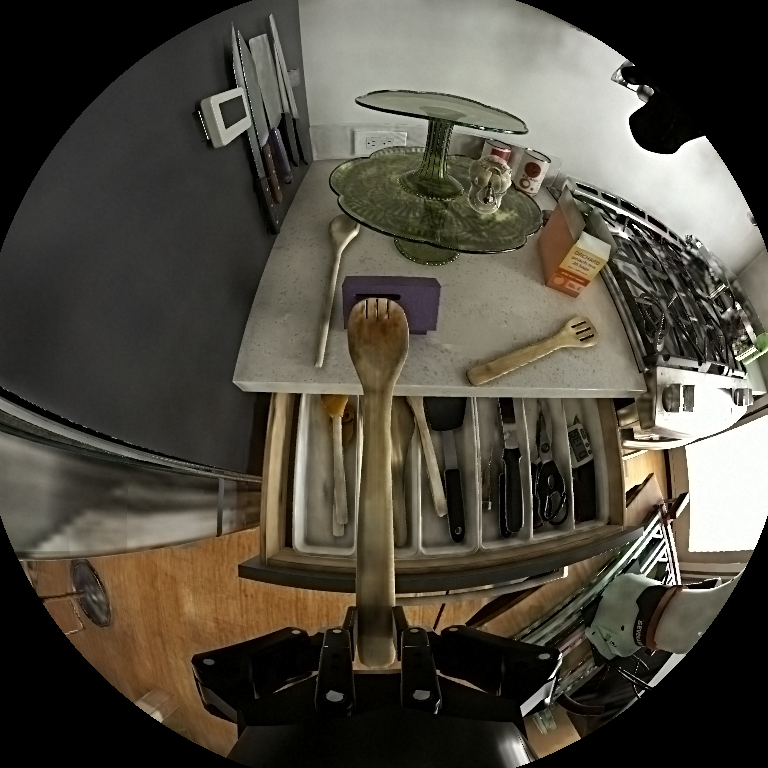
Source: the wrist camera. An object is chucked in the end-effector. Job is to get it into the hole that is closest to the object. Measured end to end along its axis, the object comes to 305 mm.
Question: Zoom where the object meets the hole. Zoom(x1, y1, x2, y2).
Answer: zoom(300, 260, 480, 440)
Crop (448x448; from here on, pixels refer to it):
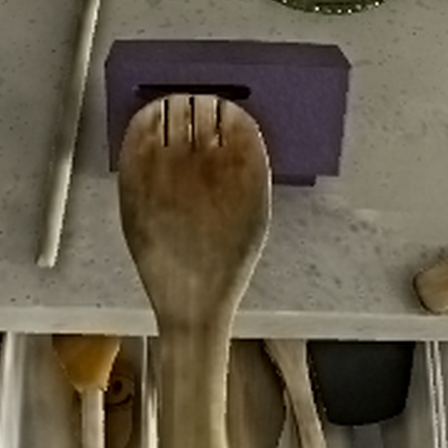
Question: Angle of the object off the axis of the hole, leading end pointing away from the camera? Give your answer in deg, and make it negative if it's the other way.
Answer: -22
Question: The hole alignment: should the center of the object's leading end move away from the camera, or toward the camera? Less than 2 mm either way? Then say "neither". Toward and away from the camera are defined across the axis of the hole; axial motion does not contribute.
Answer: neither
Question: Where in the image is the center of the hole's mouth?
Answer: (192, 93)
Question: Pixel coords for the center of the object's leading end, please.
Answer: (192, 95)
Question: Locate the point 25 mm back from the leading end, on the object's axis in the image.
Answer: (191, 139)
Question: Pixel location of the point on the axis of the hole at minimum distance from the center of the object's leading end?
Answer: (192, 96)
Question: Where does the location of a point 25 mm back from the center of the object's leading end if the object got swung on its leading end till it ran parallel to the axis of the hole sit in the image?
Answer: (191, 118)
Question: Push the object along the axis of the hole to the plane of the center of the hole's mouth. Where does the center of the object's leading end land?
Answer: (192, 93)
